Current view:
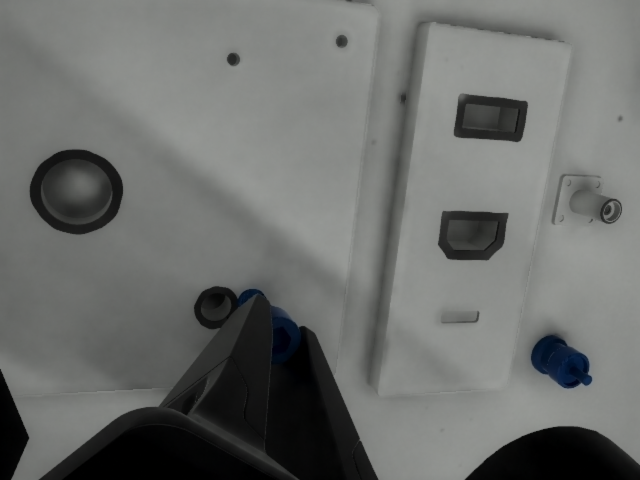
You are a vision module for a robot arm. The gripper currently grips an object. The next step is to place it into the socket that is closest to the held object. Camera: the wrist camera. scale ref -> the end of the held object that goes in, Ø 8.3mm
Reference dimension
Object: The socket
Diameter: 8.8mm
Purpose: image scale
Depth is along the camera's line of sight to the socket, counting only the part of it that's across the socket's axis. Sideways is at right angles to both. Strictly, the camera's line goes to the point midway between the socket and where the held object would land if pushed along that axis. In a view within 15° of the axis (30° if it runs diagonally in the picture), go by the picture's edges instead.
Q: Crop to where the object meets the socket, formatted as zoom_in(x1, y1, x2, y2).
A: zoom_in(160, 210, 320, 370)
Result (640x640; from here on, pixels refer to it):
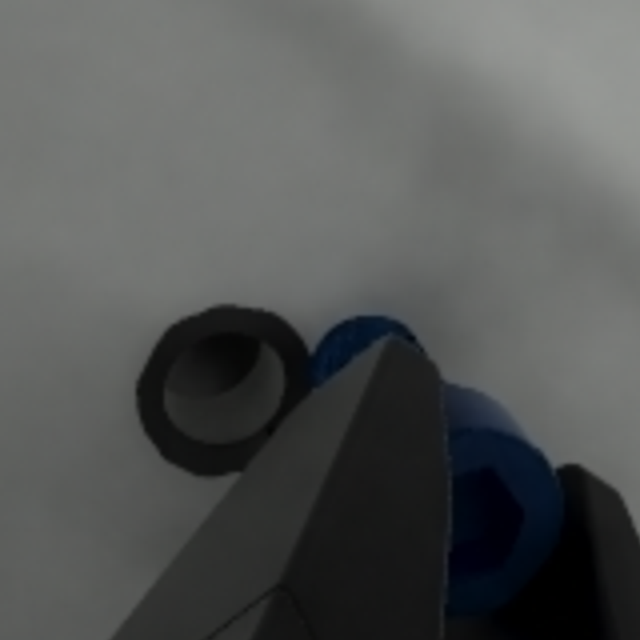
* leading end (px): [365, 365]
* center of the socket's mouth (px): [226, 390]
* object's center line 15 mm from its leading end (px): [416, 443]
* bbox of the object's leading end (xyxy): [309, 311, 421, 419]
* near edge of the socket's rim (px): [197, 340]
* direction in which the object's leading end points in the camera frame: [-0.32, -0.26, 0.91]
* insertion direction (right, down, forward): [-0.32, -0.26, 0.91]

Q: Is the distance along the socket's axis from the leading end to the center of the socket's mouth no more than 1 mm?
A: yes
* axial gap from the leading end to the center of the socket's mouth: 0.5 mm
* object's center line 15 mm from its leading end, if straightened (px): [415, 443]
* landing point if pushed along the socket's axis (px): [364, 363]

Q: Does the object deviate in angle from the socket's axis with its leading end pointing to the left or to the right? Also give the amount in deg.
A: 0.3° left

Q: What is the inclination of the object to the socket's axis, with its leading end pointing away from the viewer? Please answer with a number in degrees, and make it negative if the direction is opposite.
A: -0.2
